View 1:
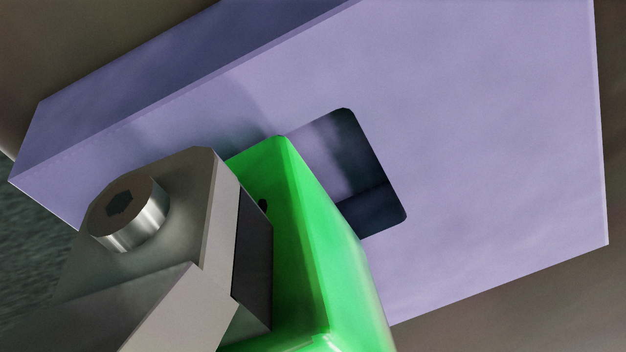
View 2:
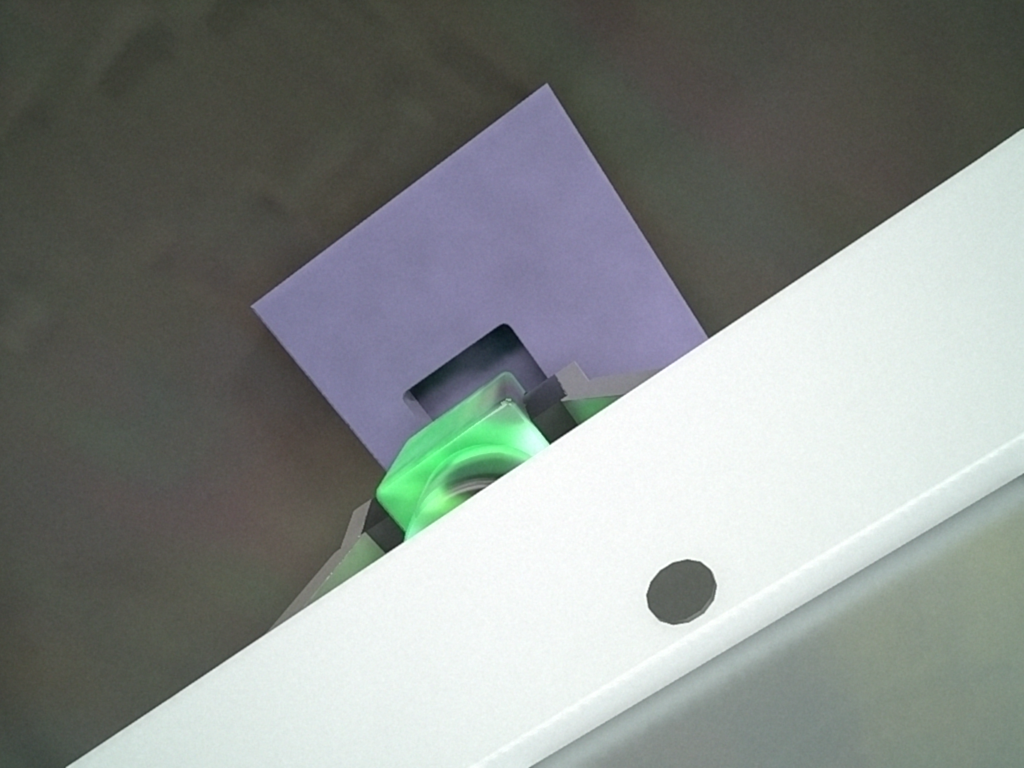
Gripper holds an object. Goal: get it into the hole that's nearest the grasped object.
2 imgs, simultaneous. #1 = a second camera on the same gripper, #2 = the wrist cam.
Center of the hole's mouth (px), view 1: (300, 205)
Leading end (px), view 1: (246, 231)
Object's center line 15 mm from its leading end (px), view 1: (254, 304)
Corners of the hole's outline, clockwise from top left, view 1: (170, 189), (348, 103), (410, 218), (266, 279)
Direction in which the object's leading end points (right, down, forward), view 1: [-0.18, -0.65, 0.74]
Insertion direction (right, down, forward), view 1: [-0.15, -0.69, 0.71]
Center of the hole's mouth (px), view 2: (491, 409)
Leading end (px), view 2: (494, 455)
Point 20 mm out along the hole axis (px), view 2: (493, 431)
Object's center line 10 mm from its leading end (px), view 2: (493, 468)
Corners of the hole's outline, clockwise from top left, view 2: (399, 395), (505, 318), (580, 423), (477, 495)
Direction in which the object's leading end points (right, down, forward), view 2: [-0.02, -0.18, 0.98]
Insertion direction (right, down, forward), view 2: [-0.06, -0.20, 0.98]
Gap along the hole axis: 5.9 mm
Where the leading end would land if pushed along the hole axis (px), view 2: (493, 448)
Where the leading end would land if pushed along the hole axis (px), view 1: (244, 207)
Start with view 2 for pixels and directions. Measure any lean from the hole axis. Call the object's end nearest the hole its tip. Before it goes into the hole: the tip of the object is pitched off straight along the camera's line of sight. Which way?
Away from the lens
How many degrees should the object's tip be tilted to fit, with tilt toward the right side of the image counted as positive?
-3°
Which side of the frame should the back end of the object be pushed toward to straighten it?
Right
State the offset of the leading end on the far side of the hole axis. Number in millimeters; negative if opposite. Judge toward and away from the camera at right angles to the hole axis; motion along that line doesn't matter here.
10.4
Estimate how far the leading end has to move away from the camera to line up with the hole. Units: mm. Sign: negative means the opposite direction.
-10.4
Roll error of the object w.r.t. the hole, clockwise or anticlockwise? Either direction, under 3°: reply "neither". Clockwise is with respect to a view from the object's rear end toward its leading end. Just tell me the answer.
neither
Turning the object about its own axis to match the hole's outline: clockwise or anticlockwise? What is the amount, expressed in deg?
1° clockwise
